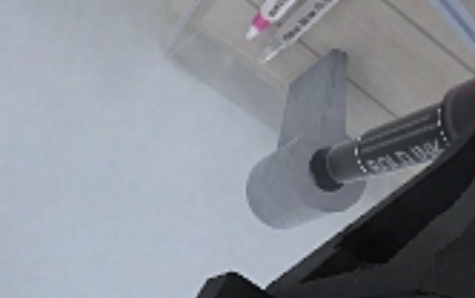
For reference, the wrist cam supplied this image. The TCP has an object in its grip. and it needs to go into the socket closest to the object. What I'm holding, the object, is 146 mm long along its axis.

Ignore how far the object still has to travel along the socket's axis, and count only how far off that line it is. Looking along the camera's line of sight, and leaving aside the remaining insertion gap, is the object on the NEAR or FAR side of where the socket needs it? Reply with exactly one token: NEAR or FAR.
NEAR
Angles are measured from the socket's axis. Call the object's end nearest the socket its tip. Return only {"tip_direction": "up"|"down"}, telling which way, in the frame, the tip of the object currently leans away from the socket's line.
{"tip_direction": "up"}
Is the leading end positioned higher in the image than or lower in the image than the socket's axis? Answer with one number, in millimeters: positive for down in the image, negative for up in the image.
+0.1
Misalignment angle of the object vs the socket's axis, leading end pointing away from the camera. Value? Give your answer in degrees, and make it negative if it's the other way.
+4
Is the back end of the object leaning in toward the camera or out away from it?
toward
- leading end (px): (339,164)
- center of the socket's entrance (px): (329,169)
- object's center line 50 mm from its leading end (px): (398,143)
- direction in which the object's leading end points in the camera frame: [-0.43, 0.23, 0.87]
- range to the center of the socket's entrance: 29.1 cm
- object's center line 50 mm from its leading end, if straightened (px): (404,133)
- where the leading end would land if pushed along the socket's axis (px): (322,172)
